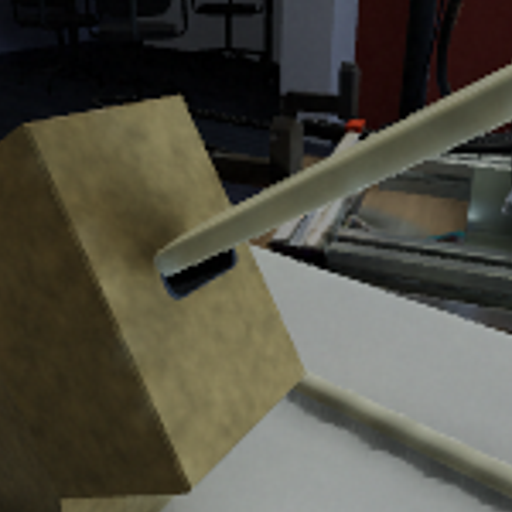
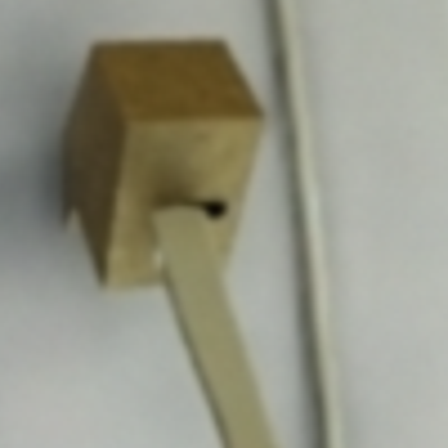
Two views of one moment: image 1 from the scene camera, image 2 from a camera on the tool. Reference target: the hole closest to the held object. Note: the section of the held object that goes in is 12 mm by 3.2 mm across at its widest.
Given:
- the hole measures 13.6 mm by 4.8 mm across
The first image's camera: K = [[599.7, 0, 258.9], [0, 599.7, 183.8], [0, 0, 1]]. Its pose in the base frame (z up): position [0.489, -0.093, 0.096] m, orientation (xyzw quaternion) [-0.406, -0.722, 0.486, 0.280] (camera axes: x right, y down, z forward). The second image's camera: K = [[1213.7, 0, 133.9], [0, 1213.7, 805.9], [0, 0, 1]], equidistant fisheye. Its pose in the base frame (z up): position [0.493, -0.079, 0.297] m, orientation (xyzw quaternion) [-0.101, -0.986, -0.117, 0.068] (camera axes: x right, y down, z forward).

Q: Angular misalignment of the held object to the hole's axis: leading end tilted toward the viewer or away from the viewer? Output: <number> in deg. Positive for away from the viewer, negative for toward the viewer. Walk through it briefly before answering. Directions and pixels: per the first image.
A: If it were straight, the held object would be seen about 44° from end-on
It's seen about 37° from end-on
Its back end leans 44 - 37 = 7° toward the viewer, so its leading end points away from the viewer
=> 7
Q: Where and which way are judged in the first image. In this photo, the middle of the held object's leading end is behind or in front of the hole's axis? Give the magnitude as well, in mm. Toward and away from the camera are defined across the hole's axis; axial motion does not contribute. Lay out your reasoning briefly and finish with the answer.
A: The first image: leading end at (178, 251), hole at (201, 264)
The second image: leading end at (174, 208), hole at (192, 211)
Let g be the gap along the axis, d the offset away from the first image's camera, and s the offset downward in the first image
s ≈ -2.7 mm
In the first image it looks -2.2 mm out along the axis: 0.71 g + 0.7 d + 0.02 s = -2.2
In the second image it looks -3.2 mm across the axis (right is positive): 0.87 d - 0.49 s = -3.2
Solving: g = 2.1 mm, d = -5.2 mm
=> 5.2 mm in front
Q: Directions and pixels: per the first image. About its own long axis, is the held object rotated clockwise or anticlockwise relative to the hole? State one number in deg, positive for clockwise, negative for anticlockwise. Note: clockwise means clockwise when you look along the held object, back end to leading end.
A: -6
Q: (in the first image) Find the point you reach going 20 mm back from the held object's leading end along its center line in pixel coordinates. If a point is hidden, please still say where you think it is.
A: (283, 201)
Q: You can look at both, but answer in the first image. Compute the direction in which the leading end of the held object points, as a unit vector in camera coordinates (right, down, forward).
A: [-0.65, 0.34, 0.68]
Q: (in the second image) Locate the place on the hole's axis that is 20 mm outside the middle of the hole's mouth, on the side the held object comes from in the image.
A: (219, 278)
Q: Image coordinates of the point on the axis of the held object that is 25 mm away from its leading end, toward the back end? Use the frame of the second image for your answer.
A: (194, 292)
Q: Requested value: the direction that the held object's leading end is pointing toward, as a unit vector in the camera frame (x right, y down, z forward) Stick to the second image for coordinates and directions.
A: [-0.13, -0.92, 0.37]
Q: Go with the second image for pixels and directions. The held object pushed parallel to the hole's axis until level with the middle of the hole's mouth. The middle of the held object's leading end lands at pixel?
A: (171, 201)
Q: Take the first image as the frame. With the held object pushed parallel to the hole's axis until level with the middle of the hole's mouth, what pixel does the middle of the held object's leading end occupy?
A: (168, 255)
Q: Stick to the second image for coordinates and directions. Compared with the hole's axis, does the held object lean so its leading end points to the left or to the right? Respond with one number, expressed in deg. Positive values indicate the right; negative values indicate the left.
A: 5
